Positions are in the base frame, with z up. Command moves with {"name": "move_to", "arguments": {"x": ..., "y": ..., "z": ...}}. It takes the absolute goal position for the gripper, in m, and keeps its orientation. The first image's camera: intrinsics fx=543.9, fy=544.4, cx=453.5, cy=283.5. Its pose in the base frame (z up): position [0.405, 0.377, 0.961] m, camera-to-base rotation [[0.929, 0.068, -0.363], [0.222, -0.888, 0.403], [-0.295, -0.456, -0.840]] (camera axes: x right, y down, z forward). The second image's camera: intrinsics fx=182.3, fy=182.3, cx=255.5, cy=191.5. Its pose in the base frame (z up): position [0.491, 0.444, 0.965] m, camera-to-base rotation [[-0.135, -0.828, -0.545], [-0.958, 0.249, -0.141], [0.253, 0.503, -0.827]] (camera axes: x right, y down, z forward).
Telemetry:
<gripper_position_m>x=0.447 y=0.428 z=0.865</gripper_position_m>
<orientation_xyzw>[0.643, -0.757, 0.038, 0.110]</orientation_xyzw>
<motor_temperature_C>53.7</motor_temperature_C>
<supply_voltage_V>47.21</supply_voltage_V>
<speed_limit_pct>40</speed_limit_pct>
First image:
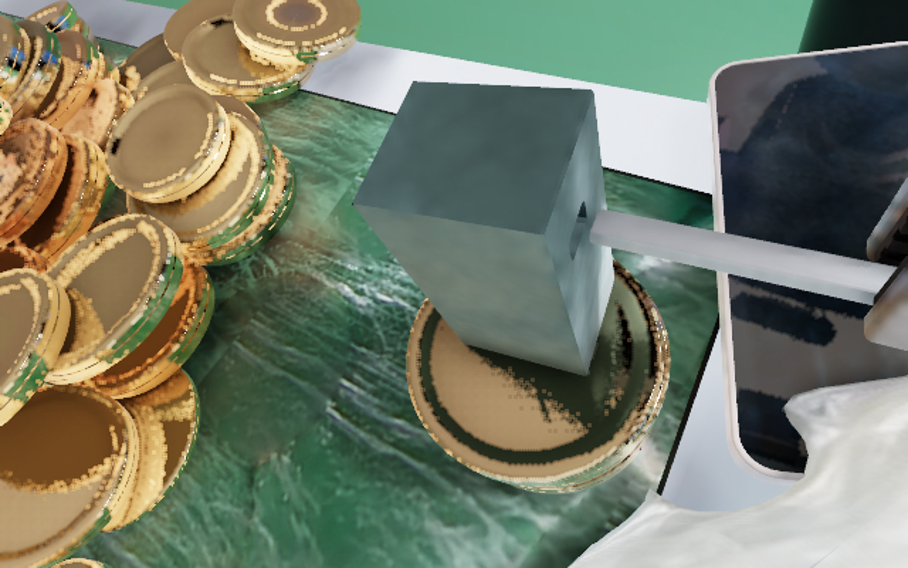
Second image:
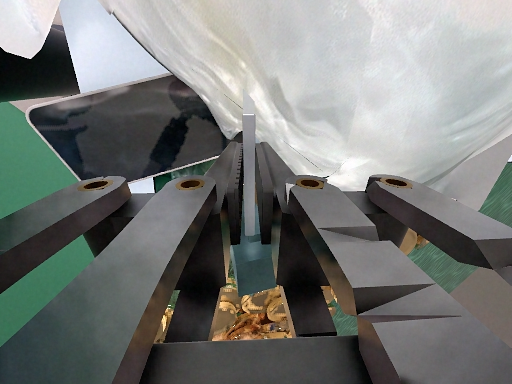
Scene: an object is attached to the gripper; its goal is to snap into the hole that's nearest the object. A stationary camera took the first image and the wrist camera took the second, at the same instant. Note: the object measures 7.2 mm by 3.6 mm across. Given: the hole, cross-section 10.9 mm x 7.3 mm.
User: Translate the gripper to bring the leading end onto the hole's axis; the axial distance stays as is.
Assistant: {"name": "move_to", "arguments": {"x": 0.446, "y": 0.425, "z": 0.868}}
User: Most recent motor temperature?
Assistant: 53.7 C
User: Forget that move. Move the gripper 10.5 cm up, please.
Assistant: {"name": "move_to", "arguments": {"x": 0.447, "y": 0.428, "z": 0.970}}
